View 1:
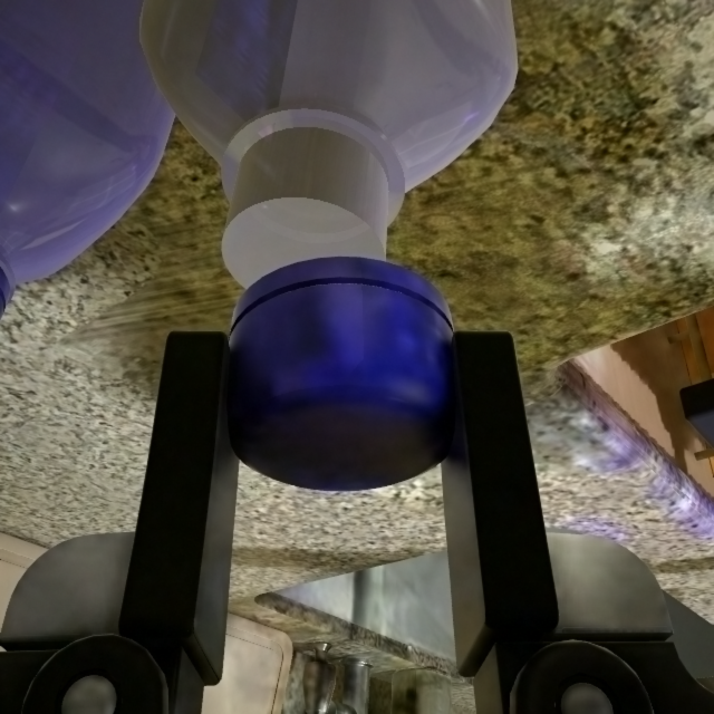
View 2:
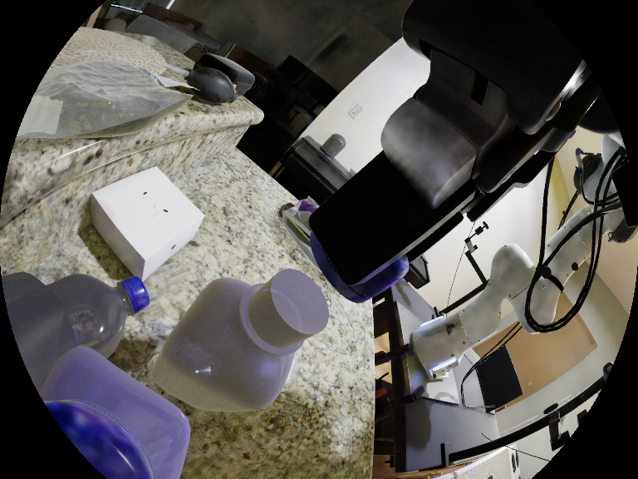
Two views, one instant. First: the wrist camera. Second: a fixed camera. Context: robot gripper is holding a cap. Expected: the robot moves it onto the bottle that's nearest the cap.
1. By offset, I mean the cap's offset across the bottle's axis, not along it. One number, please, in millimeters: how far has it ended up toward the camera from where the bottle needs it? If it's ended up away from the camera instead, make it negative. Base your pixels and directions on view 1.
+4.9 mm
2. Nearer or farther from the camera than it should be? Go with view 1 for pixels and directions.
nearer
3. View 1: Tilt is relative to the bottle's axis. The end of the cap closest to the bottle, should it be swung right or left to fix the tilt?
It should be swung right.
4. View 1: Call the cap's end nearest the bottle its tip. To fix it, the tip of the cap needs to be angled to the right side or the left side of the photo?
It needs to be angled to the right side.
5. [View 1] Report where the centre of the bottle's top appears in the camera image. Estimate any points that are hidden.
(303, 259)
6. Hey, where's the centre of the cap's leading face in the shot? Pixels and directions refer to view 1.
(342, 329)
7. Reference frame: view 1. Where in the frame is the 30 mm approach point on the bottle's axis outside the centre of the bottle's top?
(280, 422)
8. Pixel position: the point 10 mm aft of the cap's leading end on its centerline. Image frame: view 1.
(342, 390)
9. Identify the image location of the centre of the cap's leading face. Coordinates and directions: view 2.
(341, 263)
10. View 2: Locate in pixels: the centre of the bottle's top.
(302, 300)
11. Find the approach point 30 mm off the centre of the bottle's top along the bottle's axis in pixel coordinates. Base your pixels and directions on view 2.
(368, 252)
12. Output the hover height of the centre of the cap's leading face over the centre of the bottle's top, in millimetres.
16.7
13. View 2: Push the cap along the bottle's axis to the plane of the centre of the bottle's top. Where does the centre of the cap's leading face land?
(310, 286)
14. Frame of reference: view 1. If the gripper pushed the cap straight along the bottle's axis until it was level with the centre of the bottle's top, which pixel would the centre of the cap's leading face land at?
(350, 243)
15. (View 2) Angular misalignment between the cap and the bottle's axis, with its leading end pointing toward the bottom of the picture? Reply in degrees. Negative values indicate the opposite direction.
-2
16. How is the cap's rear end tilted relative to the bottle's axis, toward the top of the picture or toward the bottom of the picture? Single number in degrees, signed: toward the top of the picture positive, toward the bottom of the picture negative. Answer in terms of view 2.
-2
